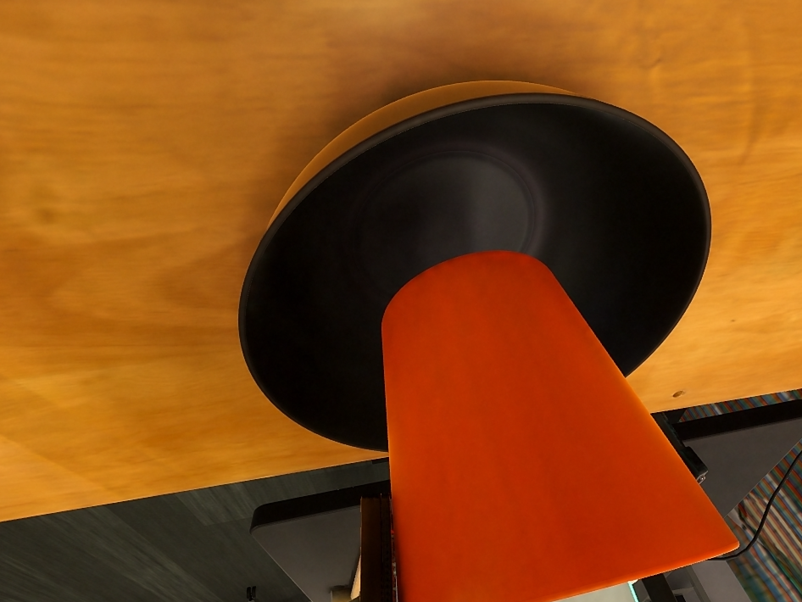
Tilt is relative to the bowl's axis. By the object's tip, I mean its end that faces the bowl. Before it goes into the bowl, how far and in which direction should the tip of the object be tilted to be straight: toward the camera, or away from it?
12.6° away from the camera

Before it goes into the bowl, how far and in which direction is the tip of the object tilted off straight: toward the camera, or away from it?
12.6° toward the camera

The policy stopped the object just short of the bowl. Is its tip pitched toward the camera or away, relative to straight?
Its tip is pitched toward the camera.

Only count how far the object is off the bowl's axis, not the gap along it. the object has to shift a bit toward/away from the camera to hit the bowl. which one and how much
away, 26 mm

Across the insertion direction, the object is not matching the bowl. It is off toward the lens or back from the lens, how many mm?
Toward the lens, 26 mm.

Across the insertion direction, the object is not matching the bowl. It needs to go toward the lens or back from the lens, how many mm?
Back from the lens, 26 mm.

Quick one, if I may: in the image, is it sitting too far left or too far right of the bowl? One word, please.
left

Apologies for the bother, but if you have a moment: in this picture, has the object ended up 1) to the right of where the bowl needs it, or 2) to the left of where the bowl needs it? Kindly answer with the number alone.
2
